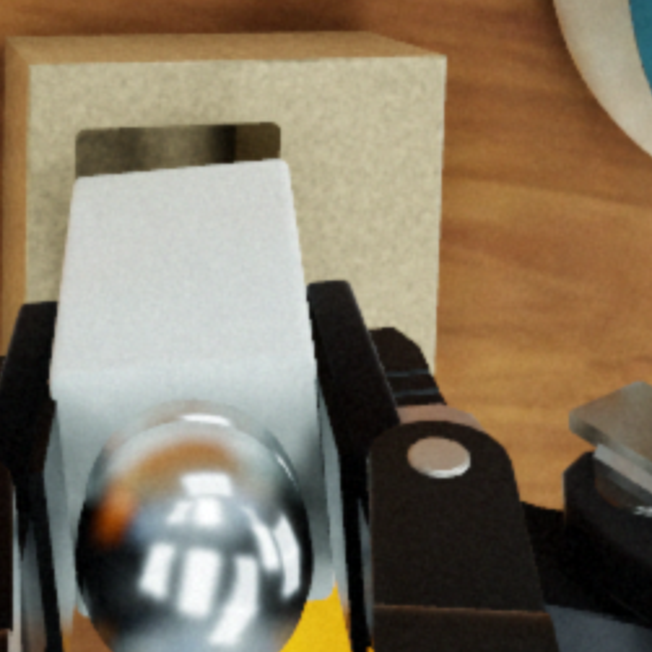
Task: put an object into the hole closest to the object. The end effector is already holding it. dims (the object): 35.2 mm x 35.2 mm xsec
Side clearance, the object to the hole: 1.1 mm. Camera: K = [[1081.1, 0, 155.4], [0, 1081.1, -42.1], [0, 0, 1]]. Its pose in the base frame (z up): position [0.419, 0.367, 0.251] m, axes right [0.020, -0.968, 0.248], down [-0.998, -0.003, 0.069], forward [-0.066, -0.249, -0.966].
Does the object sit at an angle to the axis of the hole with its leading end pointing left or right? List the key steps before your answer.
Leading end at (190, 269)
50 mm back along its center line: (192, 434)
If it were straight, that would be at (305, 413)
The difference has a component of 109.0 px left
At about 7.97 px/mm, that's 109.0 / 7.97 = 13.7 mm
Its rear end leans asin(13.7 / 50) = 16° that way, so its leading end points right
=> right
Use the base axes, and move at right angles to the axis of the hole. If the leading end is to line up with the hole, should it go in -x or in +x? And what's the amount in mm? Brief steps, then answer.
Move right ≈ 1.5 mm, along [0.02, -1.00, 0.00]
Move down in the image ≈ -2.6 mm, along [-1.00, -0.02, 0.00]
x: 1.5 × 0.02 + -2.6 × -1.0 = 2.6 mm
=> +x, 2.6 mm
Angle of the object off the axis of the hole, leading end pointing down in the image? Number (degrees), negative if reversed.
-2
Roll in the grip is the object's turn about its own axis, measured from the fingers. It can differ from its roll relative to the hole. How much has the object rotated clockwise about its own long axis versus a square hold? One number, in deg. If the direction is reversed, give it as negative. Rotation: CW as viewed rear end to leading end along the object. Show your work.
Across its leading end, its midline runs from (84, 278) to (296, 259)
Square in the fingers, that would run from (84, 277) to (296, 261)
So it's rolled about 1° counterclockwise
=> -1
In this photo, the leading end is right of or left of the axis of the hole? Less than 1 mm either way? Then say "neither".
left
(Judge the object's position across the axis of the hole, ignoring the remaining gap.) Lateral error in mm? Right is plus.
-1.5 mm
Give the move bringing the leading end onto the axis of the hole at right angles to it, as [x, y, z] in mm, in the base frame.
[2.6, -1.4, 0.0]
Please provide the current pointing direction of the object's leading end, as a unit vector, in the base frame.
[0.04, -0.27, -0.96]
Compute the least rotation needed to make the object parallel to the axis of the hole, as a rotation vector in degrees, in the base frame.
[16, 3, 0]
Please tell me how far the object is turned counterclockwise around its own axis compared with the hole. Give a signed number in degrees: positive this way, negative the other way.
7
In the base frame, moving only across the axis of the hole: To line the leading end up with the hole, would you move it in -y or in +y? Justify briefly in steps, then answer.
Move right ≈ 1.5 mm, along [0.02, -1.00, 0.00]
Move down in the image ≈ -2.6 mm, along [-1.00, -0.02, 0.00]
y: 1.5 × -1.0 + -2.6 × -0.02 = -1.4 mm
=> -y
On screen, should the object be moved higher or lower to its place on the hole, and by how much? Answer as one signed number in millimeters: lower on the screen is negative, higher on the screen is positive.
+2.6 mm
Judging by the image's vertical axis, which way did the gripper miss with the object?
Down
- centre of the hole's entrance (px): (178, 229)
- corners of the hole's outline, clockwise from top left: (75, 129), (281, 121), (275, 324), (72, 342)
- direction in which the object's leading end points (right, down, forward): [0.03, -0.11, 0.99]
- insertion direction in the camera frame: [-0.25, -0.07, 0.97]
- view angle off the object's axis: 22°
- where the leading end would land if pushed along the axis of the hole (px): (170, 244)
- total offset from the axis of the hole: 3.0 mm
